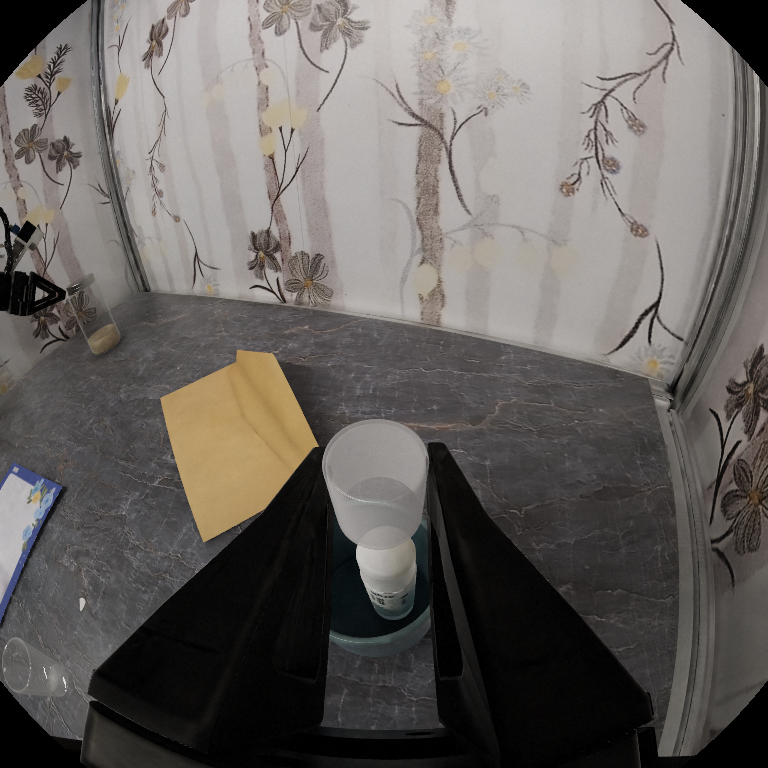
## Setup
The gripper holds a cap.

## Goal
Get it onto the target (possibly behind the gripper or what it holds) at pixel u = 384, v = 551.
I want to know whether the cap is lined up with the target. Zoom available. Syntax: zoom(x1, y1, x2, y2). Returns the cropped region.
zoom(270, 420, 440, 590)
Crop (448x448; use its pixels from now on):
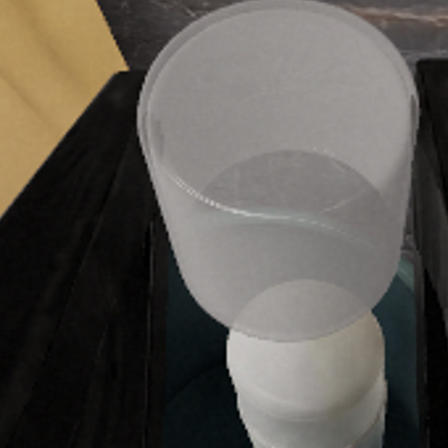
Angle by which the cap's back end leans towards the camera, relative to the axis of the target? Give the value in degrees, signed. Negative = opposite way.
3
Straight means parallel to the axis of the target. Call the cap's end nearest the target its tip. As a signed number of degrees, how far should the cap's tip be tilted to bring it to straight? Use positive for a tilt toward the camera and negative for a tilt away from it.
+3°
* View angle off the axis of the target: 22°
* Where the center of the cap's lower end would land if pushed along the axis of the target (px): (303, 343)
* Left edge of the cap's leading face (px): (176, 250)
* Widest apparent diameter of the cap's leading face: 225 px
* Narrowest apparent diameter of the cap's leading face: 195 px
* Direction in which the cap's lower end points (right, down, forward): [0.03, 0.75, 0.66]
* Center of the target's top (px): (301, 346)
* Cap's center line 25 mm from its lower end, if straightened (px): (270, 105)
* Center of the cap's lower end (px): (288, 238)
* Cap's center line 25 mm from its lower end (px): (278, 114)
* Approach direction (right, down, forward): [0.06, 0.78, 0.63]
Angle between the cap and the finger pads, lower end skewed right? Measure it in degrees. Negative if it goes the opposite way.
0
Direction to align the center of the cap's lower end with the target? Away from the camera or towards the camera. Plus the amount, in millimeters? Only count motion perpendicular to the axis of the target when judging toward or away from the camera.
Towards, 0.4 mm
